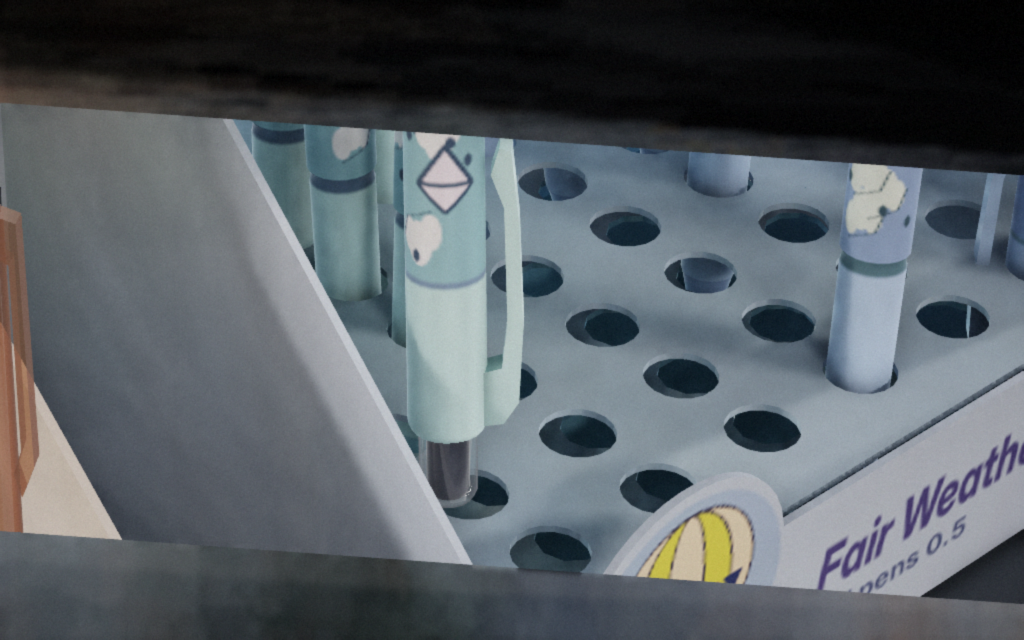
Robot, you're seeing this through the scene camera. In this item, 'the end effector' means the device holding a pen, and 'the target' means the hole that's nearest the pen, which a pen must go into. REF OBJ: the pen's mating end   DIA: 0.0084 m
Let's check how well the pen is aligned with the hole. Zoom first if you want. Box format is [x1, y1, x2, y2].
[290, 300, 600, 610]
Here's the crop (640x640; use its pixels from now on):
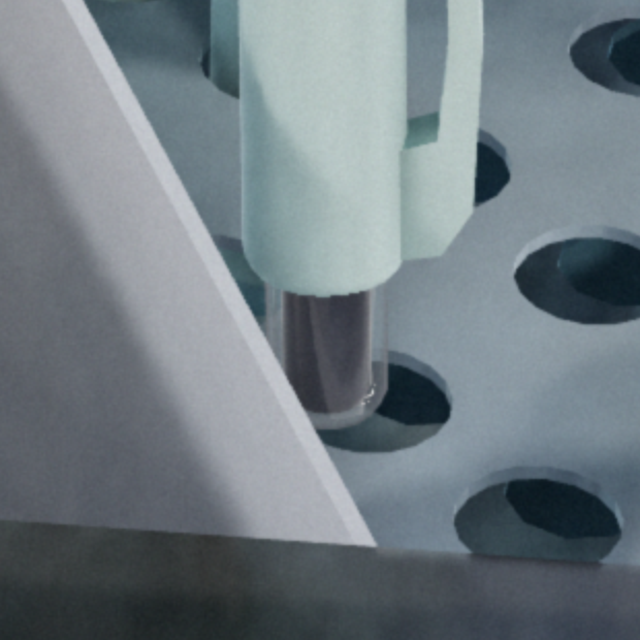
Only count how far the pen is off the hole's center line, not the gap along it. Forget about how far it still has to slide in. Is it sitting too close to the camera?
Yes
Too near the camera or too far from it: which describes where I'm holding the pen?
Too near the camera.
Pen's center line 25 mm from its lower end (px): (322, 92)
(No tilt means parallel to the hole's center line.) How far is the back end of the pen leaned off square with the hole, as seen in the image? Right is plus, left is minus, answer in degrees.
-2°
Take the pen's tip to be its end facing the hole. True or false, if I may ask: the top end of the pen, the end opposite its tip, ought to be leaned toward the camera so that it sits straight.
True
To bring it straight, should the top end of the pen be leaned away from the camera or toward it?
Lean it 8 degrees toward the camera.
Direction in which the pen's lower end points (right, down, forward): [0.00, 0.88, 0.48]
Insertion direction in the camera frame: [-0.03, 0.80, 0.60]
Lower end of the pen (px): (327, 406)
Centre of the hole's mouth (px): (369, 401)
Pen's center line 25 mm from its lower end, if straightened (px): (334, 121)
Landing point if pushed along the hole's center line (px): (327, 430)
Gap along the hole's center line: 2 mm
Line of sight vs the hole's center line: 50 degrees
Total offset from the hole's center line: 4 mm
